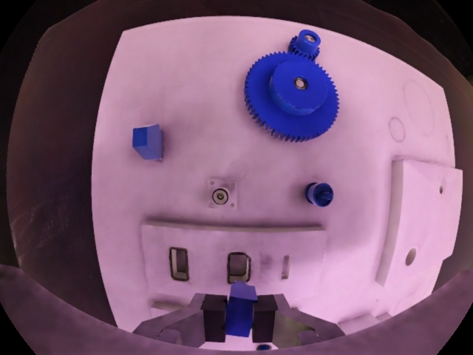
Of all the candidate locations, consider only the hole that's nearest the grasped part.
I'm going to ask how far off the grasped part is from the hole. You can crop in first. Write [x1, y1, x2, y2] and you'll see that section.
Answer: [200, 215, 340, 355]
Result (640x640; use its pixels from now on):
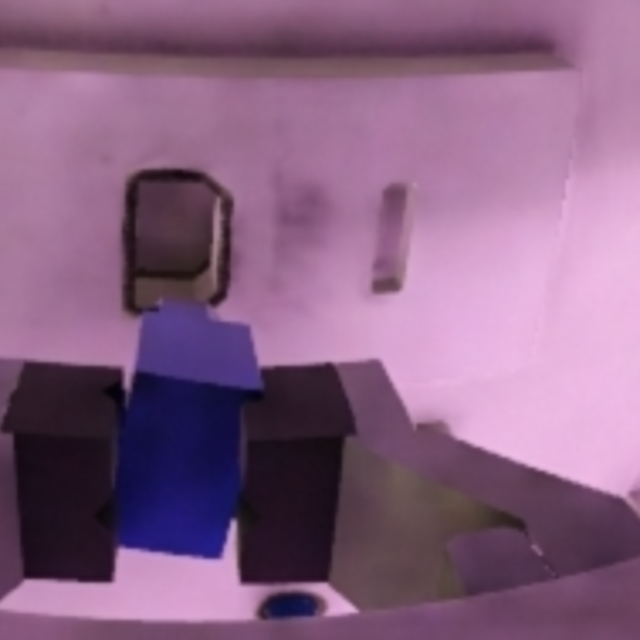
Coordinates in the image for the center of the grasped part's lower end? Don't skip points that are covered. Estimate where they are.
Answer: (180, 358)
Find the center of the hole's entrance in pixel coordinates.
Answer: (177, 249)
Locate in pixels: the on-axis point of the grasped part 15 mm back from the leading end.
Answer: (179, 416)
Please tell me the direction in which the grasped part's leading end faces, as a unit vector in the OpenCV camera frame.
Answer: [0.02, 0.18, 0.98]
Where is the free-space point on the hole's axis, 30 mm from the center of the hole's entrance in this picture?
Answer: (183, 385)
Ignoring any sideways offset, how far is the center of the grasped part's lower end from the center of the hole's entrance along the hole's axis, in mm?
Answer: 13.2 mm
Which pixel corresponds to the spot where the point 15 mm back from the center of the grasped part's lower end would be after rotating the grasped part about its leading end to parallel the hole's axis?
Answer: (183, 435)
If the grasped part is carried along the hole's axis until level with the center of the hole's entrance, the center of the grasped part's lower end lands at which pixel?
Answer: (177, 303)
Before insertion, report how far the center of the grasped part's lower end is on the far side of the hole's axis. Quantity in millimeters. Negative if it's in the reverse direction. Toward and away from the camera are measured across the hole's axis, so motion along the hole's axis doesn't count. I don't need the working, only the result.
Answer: 8.7
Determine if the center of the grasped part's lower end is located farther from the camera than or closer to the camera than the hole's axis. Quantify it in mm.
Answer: 8.7 mm farther
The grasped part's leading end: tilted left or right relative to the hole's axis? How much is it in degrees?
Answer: 1 degree right
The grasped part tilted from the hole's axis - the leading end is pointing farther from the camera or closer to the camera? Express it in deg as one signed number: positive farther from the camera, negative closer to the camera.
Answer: 10
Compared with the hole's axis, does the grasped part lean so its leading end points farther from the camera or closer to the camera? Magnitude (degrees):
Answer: 10 degrees farther
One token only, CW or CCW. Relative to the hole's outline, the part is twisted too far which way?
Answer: CW
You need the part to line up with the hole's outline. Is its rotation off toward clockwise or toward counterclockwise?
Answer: It's off toward clockwise.
